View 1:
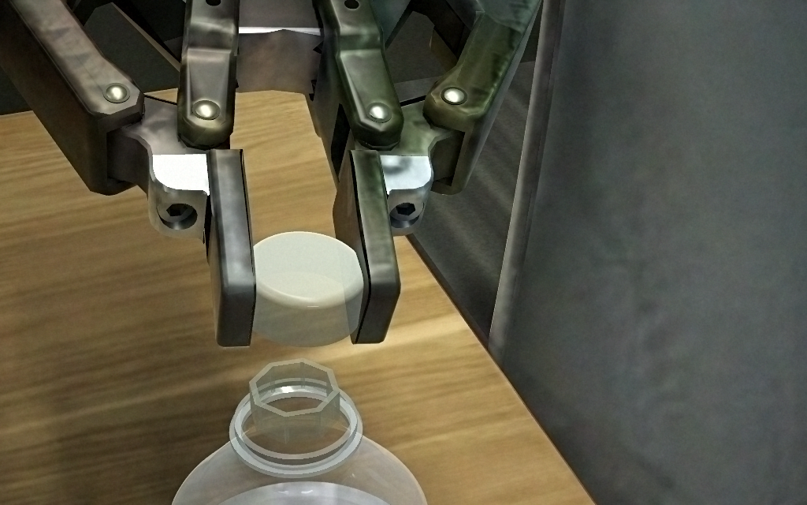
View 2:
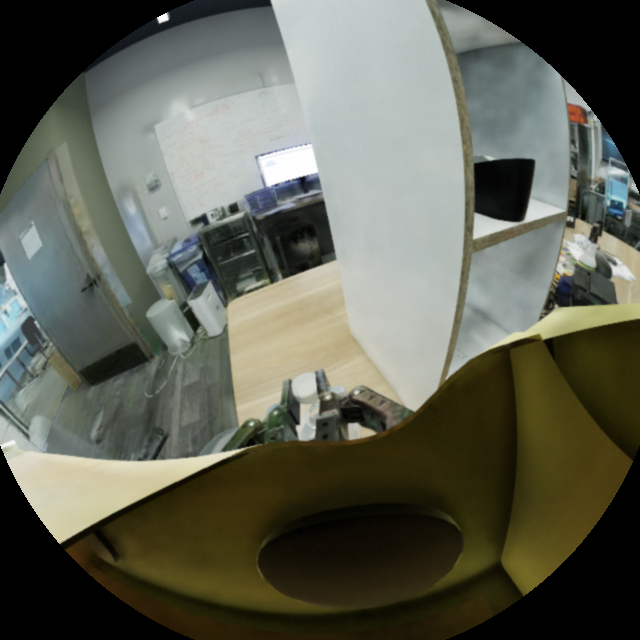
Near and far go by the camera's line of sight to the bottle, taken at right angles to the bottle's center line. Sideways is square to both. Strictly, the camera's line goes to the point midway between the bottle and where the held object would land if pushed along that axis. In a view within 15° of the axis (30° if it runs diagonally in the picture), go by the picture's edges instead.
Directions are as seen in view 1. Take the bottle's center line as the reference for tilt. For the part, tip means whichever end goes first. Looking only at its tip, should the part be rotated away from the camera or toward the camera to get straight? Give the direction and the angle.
Toward the camera, 1.8°
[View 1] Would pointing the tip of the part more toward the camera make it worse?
No
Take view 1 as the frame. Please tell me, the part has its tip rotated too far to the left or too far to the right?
Too far to the left.
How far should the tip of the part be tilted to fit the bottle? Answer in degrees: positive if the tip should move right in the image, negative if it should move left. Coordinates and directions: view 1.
+5.7°
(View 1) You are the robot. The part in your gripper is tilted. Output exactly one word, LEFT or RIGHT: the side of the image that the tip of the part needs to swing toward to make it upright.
RIGHT
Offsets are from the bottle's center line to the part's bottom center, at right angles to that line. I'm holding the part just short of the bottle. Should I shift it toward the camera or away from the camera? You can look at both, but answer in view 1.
I should shift it away from the camera.
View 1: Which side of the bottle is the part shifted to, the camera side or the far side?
The camera side, 4.0 mm.
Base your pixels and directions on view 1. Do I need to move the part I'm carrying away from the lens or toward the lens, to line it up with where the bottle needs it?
I need to move it away from the lens.
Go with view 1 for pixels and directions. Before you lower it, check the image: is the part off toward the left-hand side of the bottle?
No
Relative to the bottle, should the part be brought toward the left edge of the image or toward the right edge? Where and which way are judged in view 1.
It should be brought toward the left edge.
